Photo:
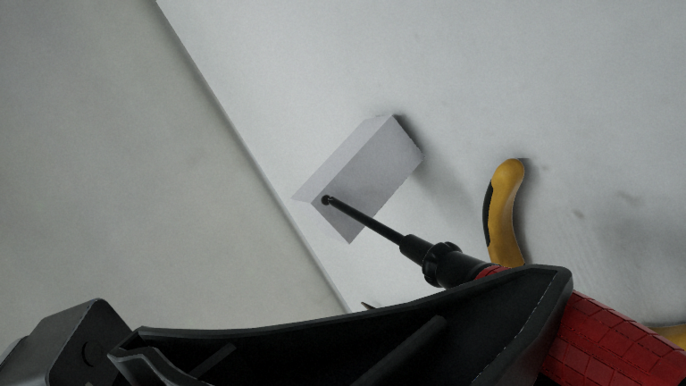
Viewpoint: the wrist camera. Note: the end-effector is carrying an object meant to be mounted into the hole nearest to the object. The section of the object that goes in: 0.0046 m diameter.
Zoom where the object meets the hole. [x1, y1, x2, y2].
[270, 170, 370, 270]
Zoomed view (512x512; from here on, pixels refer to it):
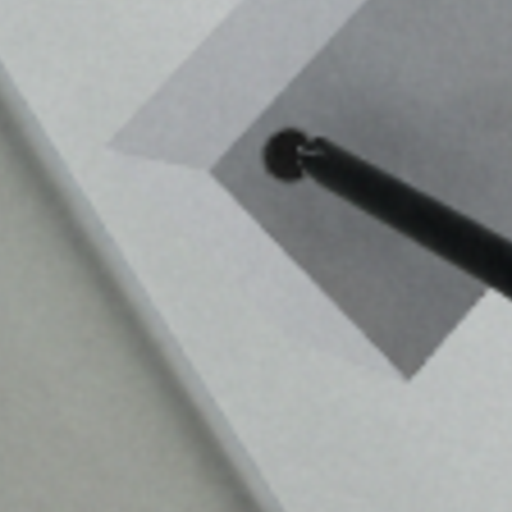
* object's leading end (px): (302, 149)
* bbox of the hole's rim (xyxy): [265, 129, 313, 181]
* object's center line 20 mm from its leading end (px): (395, 203)
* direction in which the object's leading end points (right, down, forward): [-0.46, -0.24, 0.86]
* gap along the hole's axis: 1.0 cm
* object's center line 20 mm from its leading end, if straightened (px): (387, 165)
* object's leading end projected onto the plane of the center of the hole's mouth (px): (263, 142)
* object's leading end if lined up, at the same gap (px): (328, 162)
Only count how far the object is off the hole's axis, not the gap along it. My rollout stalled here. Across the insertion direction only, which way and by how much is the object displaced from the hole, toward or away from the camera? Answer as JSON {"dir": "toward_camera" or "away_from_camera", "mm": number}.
{"dir": "toward_camera", "mm": 3}
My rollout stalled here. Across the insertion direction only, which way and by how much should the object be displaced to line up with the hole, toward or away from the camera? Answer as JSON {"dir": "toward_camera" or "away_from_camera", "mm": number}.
{"dir": "away_from_camera", "mm": 3}
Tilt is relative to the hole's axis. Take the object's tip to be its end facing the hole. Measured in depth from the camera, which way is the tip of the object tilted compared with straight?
Toward the camera
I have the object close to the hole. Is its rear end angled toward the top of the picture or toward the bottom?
Bottom
